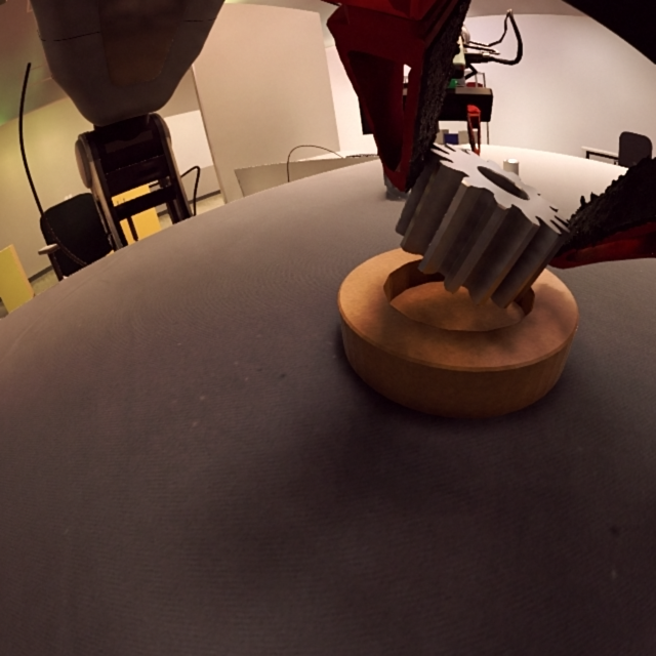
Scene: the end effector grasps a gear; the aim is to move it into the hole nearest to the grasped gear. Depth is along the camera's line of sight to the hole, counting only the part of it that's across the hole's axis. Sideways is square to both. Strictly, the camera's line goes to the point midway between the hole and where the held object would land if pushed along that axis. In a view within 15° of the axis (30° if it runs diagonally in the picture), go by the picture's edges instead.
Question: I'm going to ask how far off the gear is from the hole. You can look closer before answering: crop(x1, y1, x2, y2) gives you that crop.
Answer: crop(310, 120, 570, 380)
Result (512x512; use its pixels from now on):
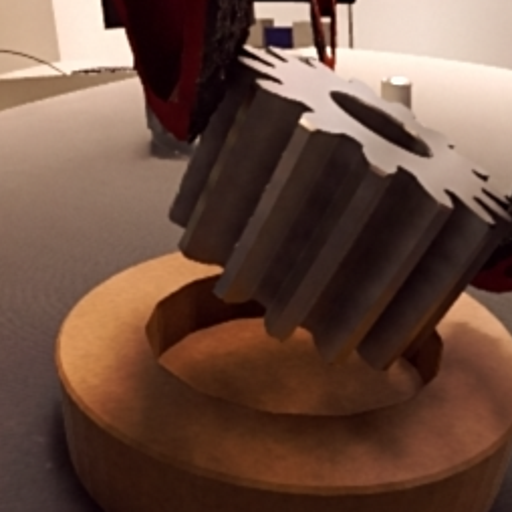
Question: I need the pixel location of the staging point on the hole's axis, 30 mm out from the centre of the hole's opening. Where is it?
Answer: (301, 135)
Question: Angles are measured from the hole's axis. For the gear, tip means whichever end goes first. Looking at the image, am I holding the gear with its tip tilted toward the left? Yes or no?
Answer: Yes
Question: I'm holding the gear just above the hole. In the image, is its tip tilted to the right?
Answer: No
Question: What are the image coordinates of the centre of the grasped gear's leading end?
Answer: (299, 265)
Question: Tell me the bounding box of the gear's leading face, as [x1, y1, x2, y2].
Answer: [169, 183, 414, 372]
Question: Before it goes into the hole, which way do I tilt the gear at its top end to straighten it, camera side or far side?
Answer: Far side
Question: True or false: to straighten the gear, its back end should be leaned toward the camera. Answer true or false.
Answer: false
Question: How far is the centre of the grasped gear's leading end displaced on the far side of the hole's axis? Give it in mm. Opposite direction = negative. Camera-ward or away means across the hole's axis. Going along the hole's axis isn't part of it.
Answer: -1
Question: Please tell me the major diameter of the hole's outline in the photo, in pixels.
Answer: 297
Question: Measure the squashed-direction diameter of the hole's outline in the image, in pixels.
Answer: 146
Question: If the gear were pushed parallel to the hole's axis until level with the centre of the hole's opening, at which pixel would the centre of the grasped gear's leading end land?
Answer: (296, 328)
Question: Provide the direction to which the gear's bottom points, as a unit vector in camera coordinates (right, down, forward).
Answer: [-0.23, 0.63, 0.75]
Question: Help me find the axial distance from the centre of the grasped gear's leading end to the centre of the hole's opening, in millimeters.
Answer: 11
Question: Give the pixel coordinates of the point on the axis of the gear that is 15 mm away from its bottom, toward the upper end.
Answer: (347, 183)
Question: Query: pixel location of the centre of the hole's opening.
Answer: (295, 326)
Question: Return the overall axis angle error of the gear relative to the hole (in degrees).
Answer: 26
